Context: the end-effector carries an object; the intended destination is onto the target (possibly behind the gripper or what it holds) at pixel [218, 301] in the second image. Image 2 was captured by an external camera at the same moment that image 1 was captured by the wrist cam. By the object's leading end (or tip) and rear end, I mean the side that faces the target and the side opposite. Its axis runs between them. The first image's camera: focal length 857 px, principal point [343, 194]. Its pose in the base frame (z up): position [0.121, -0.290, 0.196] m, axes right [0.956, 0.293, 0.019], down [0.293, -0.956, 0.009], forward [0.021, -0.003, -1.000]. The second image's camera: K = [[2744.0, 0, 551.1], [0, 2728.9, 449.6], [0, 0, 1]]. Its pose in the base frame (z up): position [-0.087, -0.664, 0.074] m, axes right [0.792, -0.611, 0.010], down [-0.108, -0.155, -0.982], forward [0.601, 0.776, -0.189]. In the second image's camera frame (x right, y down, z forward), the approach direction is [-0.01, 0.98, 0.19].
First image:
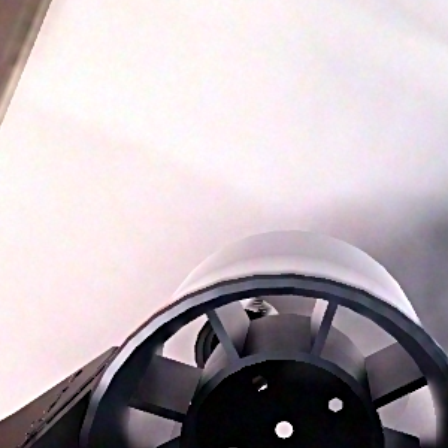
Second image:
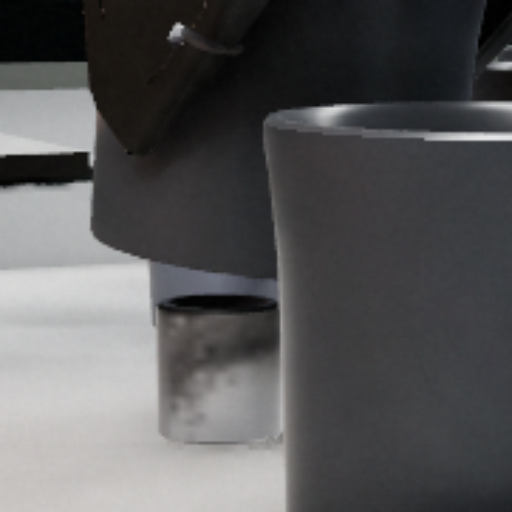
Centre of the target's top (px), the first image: [237, 352]
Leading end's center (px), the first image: [290, 361]
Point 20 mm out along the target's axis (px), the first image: [226, 373]
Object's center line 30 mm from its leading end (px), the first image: [284, 420]
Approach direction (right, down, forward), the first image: [-0.02, -0.01, 1.00]
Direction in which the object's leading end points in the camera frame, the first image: [-0.03, -0.12, 0.99]
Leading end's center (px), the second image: [271, 246]
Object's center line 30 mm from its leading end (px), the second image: [289, 41]
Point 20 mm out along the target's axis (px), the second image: [217, 162]
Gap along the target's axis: 7 mm
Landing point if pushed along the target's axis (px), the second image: [271, 294]
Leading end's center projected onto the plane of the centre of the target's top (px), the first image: [291, 354]
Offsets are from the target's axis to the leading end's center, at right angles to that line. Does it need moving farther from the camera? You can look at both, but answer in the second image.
No.
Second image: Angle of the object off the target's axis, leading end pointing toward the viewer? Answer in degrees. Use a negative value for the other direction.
-4
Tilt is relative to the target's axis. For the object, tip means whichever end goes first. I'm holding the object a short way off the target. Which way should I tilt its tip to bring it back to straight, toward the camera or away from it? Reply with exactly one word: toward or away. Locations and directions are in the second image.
toward
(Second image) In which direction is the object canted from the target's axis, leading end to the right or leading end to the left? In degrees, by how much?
Left, 5 deg
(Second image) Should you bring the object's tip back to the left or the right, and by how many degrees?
The right, 5°
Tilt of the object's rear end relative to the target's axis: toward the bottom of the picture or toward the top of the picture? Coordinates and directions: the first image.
Down
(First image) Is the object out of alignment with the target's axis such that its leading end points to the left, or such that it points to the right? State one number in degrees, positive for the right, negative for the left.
-1
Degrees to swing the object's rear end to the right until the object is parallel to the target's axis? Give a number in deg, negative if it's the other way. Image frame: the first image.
-1
